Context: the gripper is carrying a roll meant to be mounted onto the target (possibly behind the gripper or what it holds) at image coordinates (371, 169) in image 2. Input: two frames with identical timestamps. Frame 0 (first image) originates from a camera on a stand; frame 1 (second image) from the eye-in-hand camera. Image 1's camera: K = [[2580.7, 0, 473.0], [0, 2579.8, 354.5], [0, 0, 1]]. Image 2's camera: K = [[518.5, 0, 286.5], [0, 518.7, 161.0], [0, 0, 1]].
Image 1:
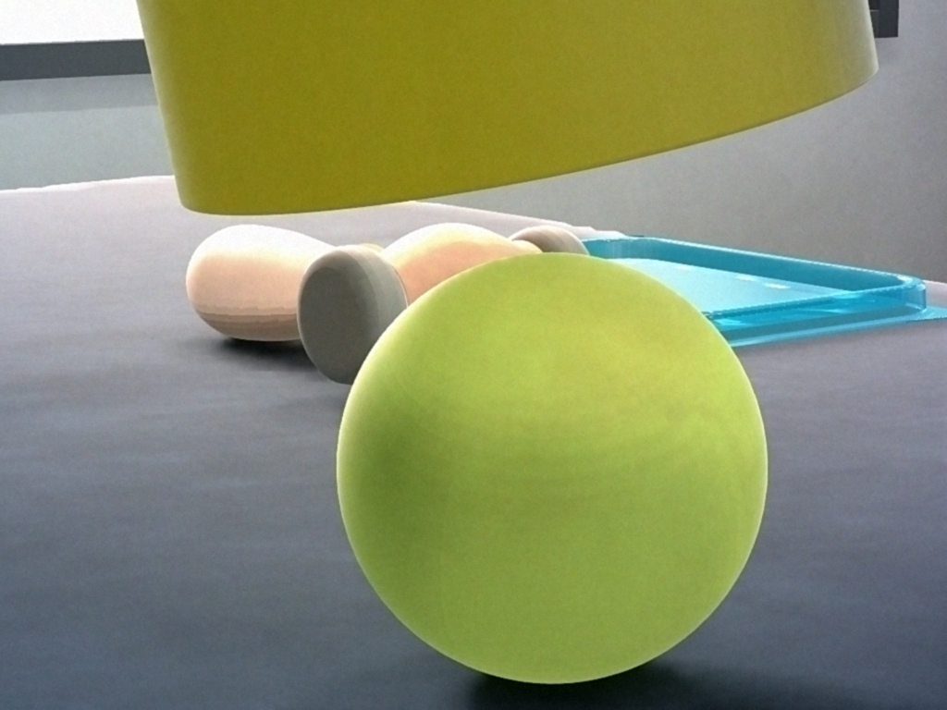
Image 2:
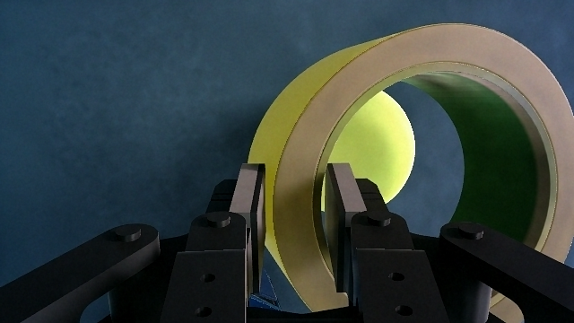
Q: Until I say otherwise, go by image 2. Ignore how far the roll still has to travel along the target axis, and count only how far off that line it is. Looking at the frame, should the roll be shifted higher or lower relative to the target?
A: Lower
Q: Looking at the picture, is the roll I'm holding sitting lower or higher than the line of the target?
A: higher
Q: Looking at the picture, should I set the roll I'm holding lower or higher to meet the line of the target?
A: lower
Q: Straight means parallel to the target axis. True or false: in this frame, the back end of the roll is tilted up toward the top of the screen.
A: True
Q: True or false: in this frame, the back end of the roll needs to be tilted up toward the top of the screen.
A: False
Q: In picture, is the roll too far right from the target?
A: No
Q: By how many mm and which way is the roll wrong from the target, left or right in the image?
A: 5 mm left
